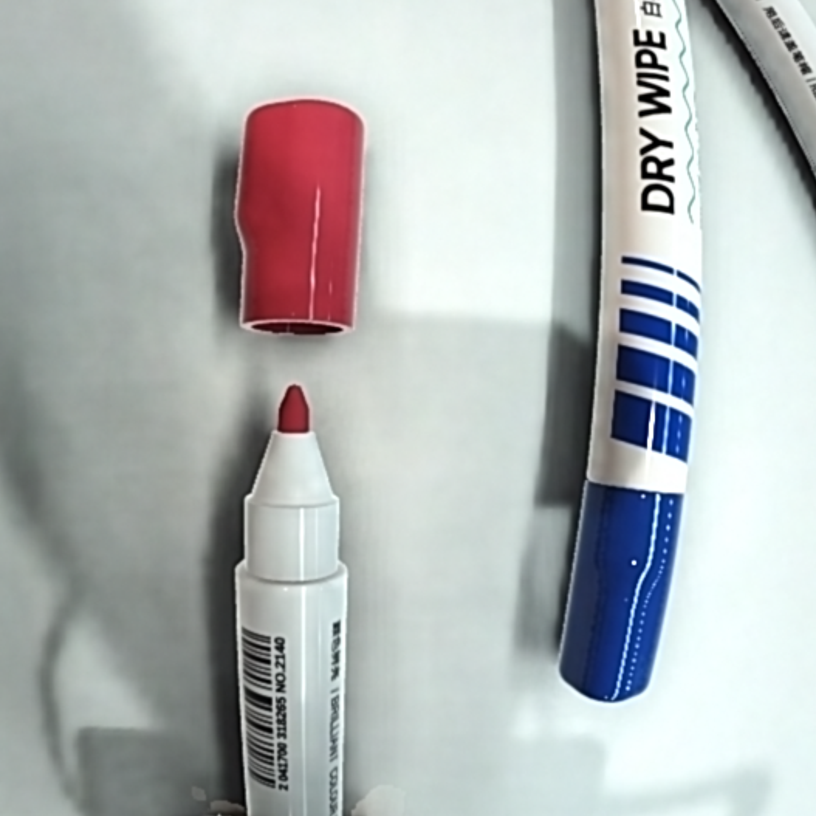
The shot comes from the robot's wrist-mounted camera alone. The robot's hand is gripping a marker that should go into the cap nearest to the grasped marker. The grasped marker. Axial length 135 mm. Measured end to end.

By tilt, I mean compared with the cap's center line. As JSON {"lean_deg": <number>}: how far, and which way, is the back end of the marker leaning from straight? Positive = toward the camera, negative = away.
{"lean_deg": -3}
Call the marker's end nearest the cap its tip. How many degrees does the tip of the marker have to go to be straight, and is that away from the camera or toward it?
3°, away from the camera
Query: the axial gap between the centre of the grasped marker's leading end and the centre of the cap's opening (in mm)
8 mm
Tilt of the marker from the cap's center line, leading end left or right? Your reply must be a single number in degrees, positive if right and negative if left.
-1
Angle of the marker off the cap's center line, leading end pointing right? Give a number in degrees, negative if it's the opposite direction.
-1
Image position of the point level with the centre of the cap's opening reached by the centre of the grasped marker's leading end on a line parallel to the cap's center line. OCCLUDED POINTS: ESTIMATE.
(297, 323)
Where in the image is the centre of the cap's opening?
(297, 328)
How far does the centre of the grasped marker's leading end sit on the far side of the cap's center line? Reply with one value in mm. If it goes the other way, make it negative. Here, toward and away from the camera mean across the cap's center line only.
-5
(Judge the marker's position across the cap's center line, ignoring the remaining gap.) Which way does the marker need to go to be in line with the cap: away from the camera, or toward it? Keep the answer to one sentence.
It needs to go away from the camera.
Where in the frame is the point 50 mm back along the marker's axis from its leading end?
(292, 737)
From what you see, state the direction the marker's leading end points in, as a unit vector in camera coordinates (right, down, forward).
[0.04, -0.96, -0.27]
